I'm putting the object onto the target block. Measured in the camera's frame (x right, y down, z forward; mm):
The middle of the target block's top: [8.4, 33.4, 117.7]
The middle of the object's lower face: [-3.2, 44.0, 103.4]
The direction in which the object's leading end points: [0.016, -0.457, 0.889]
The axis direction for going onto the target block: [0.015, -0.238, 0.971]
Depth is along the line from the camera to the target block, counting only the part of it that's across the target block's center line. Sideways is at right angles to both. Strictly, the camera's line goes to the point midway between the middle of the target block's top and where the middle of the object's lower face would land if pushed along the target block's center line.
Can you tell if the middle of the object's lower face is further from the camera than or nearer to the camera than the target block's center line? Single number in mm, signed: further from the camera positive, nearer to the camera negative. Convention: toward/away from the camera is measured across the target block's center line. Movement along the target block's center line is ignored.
6.7
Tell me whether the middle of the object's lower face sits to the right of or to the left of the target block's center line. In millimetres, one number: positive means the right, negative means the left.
-11.5
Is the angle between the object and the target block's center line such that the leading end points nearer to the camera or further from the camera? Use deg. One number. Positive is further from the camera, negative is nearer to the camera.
-13
